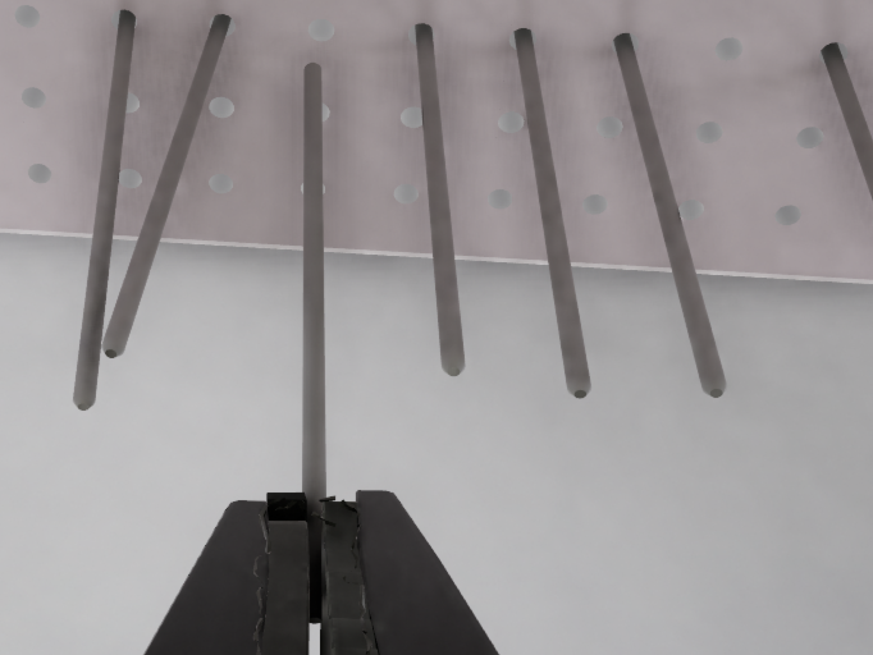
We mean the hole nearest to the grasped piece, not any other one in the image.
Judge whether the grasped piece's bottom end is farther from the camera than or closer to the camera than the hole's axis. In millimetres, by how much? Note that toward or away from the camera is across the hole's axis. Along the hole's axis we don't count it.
0 mm
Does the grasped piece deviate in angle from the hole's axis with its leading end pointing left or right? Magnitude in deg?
4° left
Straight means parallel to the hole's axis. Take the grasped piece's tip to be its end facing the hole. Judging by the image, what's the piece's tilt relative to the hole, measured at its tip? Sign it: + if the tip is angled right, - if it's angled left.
-4°
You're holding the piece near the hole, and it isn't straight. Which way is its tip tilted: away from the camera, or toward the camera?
toward
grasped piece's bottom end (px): [312, 65]
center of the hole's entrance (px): [321, 30]
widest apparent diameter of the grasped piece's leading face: 18 px
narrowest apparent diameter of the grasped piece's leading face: 14 px
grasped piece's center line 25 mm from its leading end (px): [313, 264]
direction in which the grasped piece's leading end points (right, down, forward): [0.03, -0.66, 0.76]
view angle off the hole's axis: 30°
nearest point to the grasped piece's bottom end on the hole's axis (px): [317, 66]
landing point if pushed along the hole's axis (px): [316, 29]
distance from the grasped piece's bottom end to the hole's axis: 0 mm
